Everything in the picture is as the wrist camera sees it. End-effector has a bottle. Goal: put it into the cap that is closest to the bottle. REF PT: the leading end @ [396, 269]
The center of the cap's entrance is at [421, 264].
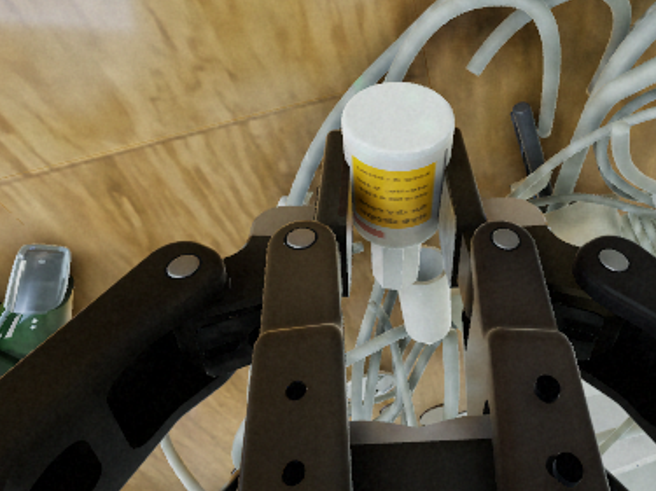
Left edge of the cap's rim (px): [397, 267]
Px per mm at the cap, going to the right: 2.9
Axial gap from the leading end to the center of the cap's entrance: 7.9 mm
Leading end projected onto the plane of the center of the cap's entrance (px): [398, 287]

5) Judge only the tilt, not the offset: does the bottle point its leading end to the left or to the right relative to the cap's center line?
Left

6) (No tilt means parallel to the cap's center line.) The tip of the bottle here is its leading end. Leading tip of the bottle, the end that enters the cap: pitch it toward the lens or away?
Toward the lens

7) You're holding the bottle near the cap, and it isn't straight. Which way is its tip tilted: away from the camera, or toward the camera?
away

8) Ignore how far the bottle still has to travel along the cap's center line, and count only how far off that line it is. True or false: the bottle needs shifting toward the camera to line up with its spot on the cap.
False

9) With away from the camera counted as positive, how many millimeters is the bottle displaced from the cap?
-9.2 mm
